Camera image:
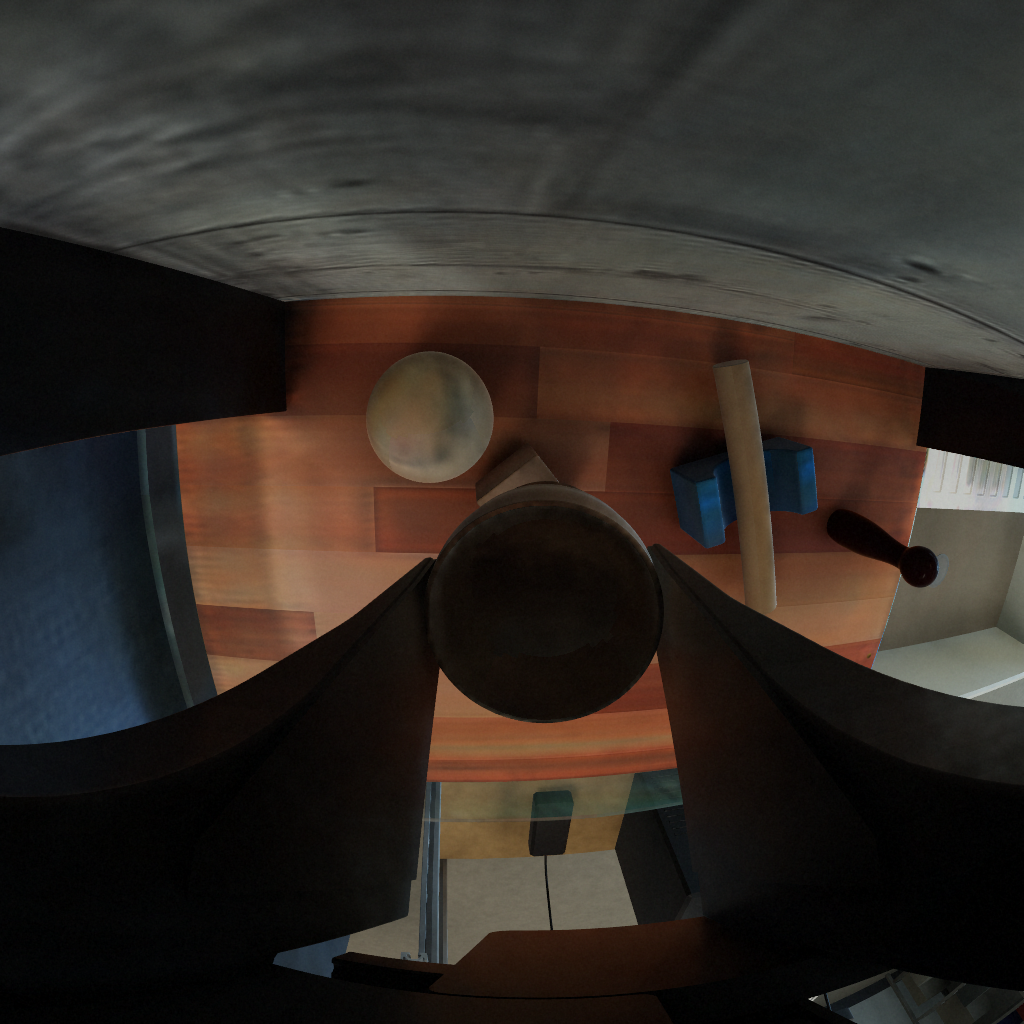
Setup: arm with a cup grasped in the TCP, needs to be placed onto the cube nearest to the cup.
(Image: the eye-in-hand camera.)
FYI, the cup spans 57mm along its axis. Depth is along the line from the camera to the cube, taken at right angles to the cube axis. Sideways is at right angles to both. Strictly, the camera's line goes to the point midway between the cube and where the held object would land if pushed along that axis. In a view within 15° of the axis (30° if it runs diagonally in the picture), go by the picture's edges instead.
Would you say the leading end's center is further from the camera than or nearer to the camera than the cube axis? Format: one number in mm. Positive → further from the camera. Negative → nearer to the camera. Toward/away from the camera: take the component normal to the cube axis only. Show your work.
Leading end at [546, 549], cube at [530, 508]
Gap along the axis ≈ 39.1 mm
Pushed straight on, it lands at [530, 512]
Its miss has a component of 3.7 px further from the camera
Scale that way ≈ 2.59 px/mm
Offset = 3.7 / 2.59 = 1.4 mm
So: 1.4
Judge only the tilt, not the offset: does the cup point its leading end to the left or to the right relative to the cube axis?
right
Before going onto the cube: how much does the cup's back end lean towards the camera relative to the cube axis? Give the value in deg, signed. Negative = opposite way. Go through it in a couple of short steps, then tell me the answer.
Leading end at [546, 549]
50 mm back along its center line: [543, 608]
If it were straight, that would be at [581, 631]
The difference has a component of 33.8 px nearer to the camera
At about 4.15 px/mm, that's 33.8 / 4.15 = 8.1 mm
Its back end leans asin(8.1 / 50) = 9° that way, so its leading end points further from the camera
So: 9
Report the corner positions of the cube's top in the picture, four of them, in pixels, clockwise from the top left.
[475, 501], [537, 454], [583, 515], [523, 560]
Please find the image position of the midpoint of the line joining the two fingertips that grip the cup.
[539, 562]
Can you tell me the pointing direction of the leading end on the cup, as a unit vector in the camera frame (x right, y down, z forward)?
[0.07, -0.17, 0.98]
